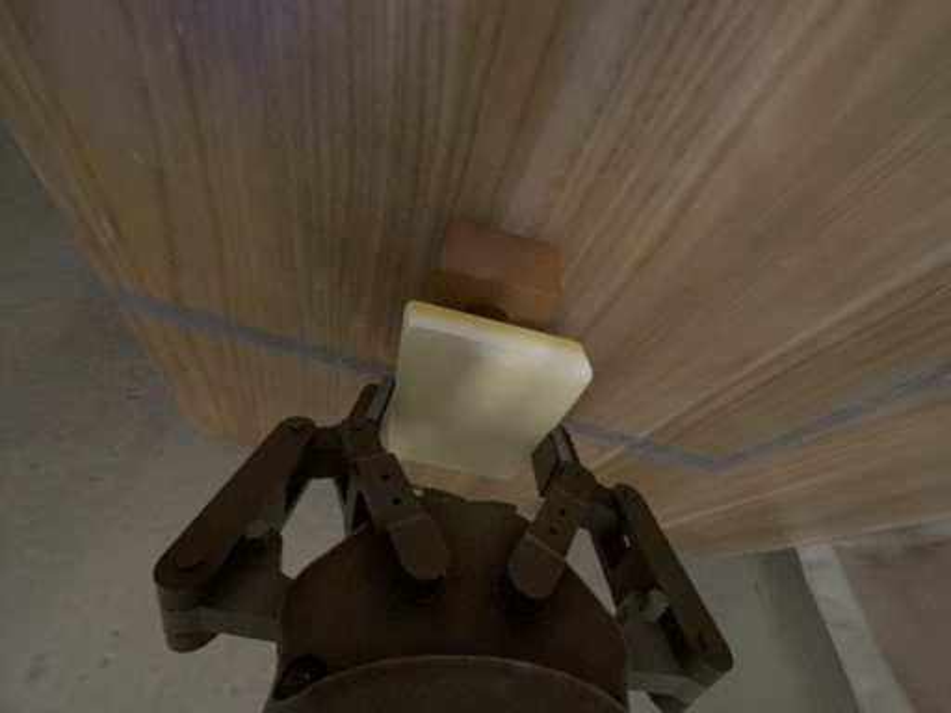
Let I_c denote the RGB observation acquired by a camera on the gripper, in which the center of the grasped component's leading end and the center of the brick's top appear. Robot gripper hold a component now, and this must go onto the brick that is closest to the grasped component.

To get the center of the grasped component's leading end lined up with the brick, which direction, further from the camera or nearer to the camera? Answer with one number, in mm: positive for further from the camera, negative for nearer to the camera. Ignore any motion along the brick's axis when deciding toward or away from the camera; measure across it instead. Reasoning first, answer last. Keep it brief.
Leading end at (468,393), brick at (473,359)
Gap along the axis ≈ 15.1 mm
Pushed straight on, it lands at (472,369)
Its miss has a component of 10.5 px further from the camera
Scale that way ≈ 1.22 px/mm
Offset = 10.5 / 1.22 = 8.6 mm
Answer: -8.6

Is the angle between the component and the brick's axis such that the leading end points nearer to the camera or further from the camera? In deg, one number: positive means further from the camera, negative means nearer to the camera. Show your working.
If it were straight, the component would be seen about 56° from end-on
It's seen about 53° from end-on
Its back end leans 56 - 53 = 3° nearer to the camera, so its leading end points further from the camera
Answer: 3

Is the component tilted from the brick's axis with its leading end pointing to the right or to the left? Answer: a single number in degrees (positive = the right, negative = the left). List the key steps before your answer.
Leading end at (468,393)
10 mm back along its center line: (466,410)
If it were straight, that would be at (466,410)
The difference has a component of 0.2 px to the right
At about 2.1 px/mm, that's 0.2 / 2.1 = 0.1 mm
Its back end leans asin(0.1 / 10) = 1° that way, so its leading end points to the left
Answer: -1

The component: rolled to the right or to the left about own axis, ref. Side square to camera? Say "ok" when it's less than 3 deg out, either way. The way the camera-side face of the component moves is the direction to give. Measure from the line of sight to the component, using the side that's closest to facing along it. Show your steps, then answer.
Across its leading end, its midline runs from (397,377) to (536,409)
Square to the camera, that would run from (397,384) to (539,403)
So it's rolled about 9° to the right
Answer: Right

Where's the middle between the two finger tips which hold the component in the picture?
(467,408)

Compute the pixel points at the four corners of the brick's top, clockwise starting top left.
(436,264), (564,297), (497,418), (413,400)

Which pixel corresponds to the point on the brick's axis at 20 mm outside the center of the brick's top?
(469,392)

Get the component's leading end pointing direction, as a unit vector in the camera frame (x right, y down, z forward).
[0.10, -0.73, 0.68]

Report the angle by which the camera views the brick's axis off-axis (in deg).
50 deg
